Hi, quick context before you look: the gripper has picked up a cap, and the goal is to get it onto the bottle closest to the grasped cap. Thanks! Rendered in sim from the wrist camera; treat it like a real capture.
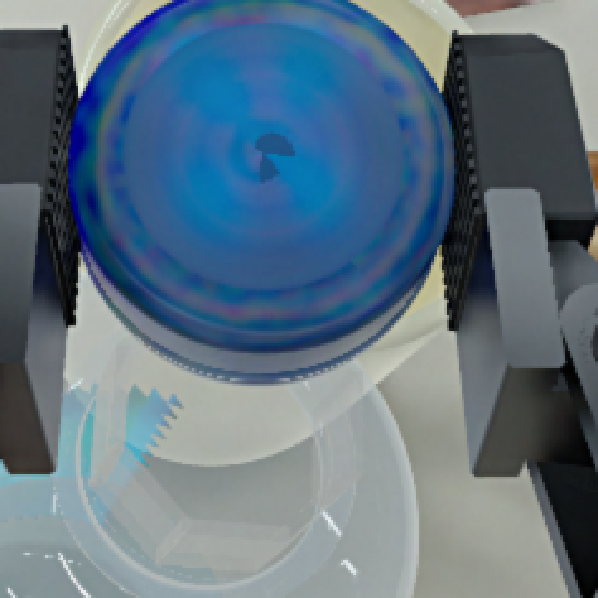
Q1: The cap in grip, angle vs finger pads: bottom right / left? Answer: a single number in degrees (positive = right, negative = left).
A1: 0
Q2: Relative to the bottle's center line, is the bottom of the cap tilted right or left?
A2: right
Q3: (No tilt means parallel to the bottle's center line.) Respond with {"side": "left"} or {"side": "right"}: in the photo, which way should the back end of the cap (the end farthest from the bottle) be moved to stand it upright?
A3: {"side": "right"}
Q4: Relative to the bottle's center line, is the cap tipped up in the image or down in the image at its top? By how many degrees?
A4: 10° down
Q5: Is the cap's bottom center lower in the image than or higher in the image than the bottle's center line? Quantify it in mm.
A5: 13 mm higher
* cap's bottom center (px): (256, 212)
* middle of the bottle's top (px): (241, 408)
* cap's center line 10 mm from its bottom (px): (260, 179)
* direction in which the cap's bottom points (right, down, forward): [-0.01, 0.29, 0.96]
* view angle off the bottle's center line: 22°
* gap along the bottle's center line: 15 mm
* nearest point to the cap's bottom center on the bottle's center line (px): (282, 354)
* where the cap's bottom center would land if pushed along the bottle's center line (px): (219, 277)
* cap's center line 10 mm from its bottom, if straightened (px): (285, 160)
